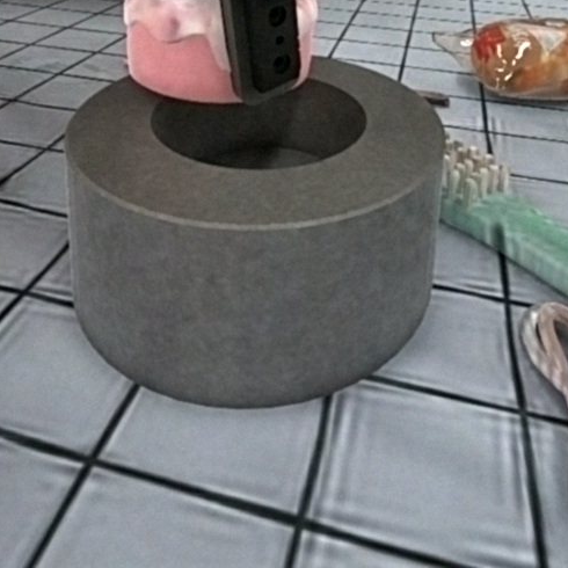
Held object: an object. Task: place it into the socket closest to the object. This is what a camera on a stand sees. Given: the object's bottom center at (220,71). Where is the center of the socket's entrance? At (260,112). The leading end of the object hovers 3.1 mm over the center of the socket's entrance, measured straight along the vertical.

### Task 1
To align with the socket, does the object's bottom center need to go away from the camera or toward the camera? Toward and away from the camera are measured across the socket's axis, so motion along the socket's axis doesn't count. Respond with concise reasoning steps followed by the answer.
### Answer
Bottom at (220,71), socket at (260,112)
Gap along the axis ≈ 3.1 mm
Pushed straight in, it lands at (220,79)
Its miss has a component of 33.8 px away from the camera
Scale that way ≈ 1.2 px/mm
Offset = 33.8 / 1.2 = 28.2 mm
Final answer: toward
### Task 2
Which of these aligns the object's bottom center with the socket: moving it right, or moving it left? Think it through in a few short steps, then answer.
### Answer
Bottom at (220,71), socket at (260,112)
Gap along the axis ≈ 3.1 mm
Pushed straight in, it lands at (220,79)
Its miss has a component of 40.4 px left
Scale that way ≈ 2.92 px/mm
Offset = 40.4 / 2.92 = 13.8 mm
Final answer: right
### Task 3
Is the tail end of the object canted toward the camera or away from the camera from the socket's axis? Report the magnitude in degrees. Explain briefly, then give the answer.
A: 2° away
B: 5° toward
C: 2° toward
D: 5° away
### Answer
Bottom at (220,71)
10 mm back along its center line: (221,45)
If it were straight, that would be at (220,45)
The difference has a component of 0.3 px away from the camera
At about 0.92 px/mm, that's 0.3 / 0.92 = 0.3 mm
Its tail end leans asin(0.3 / 10) = 2° that way, so its bottom points toward the camera
Final answer: A
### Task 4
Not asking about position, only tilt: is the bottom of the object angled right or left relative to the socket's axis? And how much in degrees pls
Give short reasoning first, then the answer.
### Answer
Bottom at (220,71)
10 mm back along its center line: (221,45)
If it were straight, that would be at (220,45)
The difference has a component of 1.0 px right
At about 2.79 px/mm, that's 1.0 / 2.79 = 0.4 mm
Its tail end leans asin(0.4 / 10) = 2° that way, so its bottom points left
Final answer: left, 2°
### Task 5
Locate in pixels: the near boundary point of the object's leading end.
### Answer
(217,105)
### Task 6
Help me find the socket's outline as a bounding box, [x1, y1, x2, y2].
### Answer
[150, 72, 366, 169]
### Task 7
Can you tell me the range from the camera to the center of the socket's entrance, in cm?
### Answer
19.7 cm
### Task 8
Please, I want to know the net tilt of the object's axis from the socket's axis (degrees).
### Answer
3°
